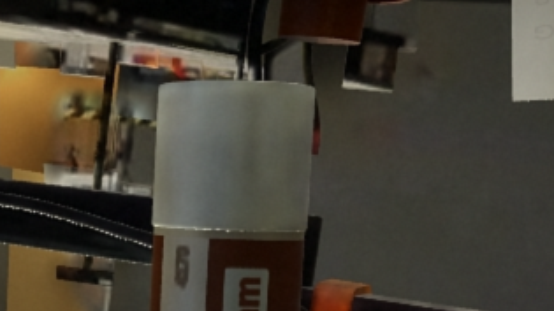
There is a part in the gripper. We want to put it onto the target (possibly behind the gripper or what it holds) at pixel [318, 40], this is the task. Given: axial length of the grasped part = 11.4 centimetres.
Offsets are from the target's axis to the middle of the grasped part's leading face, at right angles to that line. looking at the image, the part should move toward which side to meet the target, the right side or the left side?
the right side
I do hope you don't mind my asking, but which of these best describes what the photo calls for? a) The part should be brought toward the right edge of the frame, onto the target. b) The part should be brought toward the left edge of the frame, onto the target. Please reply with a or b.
a
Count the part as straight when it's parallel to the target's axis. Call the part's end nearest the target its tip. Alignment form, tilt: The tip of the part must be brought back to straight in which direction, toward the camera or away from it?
The tip must be brought back 2° toward the camera.
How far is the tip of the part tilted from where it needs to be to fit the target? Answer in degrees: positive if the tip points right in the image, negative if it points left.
-5°
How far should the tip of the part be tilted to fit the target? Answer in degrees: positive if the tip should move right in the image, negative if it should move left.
+5°
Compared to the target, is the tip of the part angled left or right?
Left.
